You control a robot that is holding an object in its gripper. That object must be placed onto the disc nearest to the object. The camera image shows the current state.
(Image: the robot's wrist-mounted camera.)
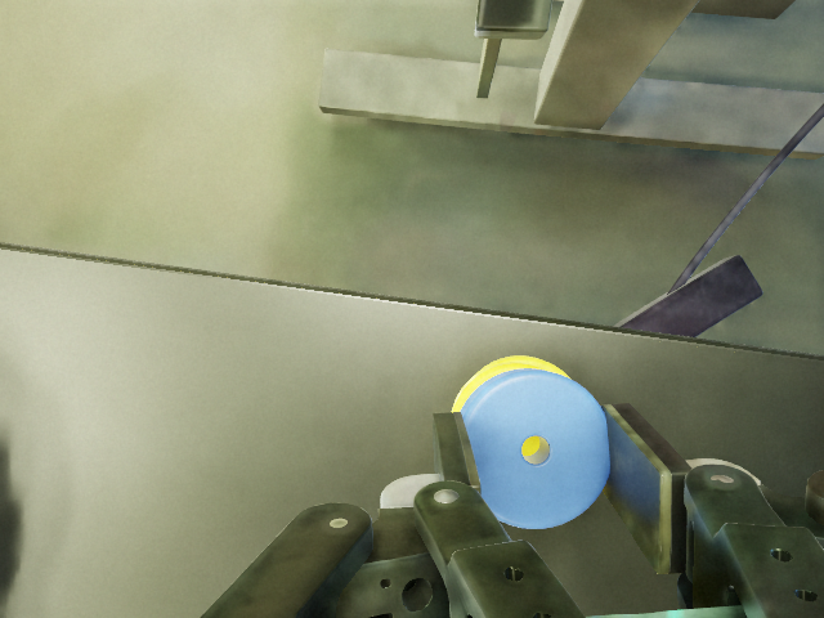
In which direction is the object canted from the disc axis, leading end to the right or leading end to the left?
Left
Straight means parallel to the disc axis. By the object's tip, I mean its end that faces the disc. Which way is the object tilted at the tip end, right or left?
Left
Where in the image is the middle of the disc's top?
(517, 431)
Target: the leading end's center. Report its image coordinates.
(526, 442)
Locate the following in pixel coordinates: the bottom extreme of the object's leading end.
(527, 518)
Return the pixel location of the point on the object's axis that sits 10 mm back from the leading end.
(535, 449)
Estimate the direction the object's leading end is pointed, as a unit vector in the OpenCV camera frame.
[-0.04, 0.03, 1.00]
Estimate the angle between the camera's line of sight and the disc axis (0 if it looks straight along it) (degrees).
10.2
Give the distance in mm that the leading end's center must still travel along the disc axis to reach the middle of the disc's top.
Unclear from nearly end-on: about 6 to 27 mm. A look from the side would help.
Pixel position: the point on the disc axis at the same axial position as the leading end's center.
(525, 443)
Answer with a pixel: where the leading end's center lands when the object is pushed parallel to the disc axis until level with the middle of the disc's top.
(518, 430)
